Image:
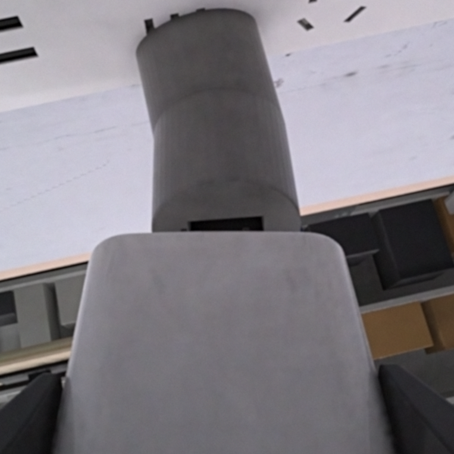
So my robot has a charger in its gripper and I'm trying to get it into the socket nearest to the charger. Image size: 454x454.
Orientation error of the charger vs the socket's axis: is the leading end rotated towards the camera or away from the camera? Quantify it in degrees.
13° away
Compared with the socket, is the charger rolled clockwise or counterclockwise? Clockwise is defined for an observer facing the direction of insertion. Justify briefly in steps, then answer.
Across its leading end, its midline runs from (181,233) to (248,233)
Matched to the socket, that would run from (181,236) to (248,231)
So it's rolled about 5° clockwise
So: clockwise
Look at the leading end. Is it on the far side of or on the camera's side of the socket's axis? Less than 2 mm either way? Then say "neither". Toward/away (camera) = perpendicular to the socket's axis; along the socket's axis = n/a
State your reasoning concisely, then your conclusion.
Leading end at (214,233), socket at (226,230)
Gap along the axis ≈ 3.3 mm
Pushed straight in, it lands at (214,221)
Its miss has a component of 9.5 px towards the camera
Scale that way ≈ 2.85 px/mm
Offset = 9.5 / 2.85 = 3.3 mm
So: camera's side
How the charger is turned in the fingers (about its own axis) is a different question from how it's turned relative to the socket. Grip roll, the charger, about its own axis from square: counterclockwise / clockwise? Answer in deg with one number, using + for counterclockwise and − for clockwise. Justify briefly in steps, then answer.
Across its leading end, its midline runs from (181,233) to (248,233)
Square in the fingers, that would run from (181,234) to (248,232)
So it's rolled about 2° clockwise
So: -2
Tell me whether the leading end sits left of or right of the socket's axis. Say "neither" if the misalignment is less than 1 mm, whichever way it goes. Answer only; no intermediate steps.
left
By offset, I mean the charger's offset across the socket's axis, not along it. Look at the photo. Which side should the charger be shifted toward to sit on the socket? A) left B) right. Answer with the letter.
B
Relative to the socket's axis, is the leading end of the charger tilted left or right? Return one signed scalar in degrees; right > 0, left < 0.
1
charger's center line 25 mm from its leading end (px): (217,319)
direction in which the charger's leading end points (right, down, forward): [-0.01, -0.55, 0.84]
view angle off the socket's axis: 52°
